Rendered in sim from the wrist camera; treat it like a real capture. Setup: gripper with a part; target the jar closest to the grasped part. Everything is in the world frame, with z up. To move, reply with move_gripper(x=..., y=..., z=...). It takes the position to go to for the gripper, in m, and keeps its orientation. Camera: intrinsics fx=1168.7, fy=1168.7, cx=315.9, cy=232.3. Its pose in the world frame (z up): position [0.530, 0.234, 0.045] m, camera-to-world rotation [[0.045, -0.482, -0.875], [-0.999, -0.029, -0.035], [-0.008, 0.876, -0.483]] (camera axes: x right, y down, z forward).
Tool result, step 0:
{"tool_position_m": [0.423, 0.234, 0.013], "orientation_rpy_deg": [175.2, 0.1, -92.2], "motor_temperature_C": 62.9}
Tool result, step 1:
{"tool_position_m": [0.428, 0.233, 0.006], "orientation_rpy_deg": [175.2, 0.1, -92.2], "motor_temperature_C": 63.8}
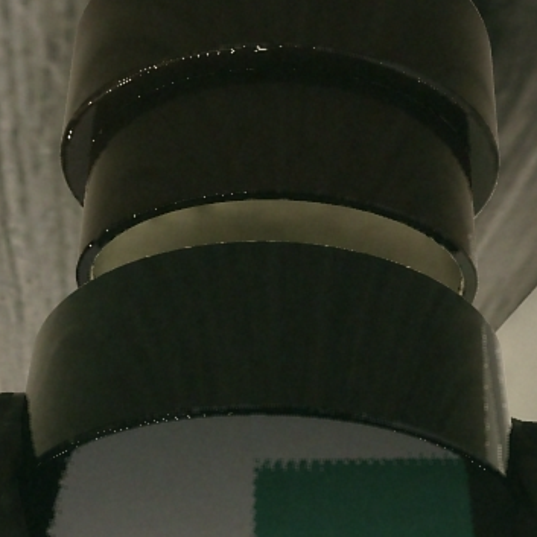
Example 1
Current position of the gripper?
[0.428, 0.233, 0.006]
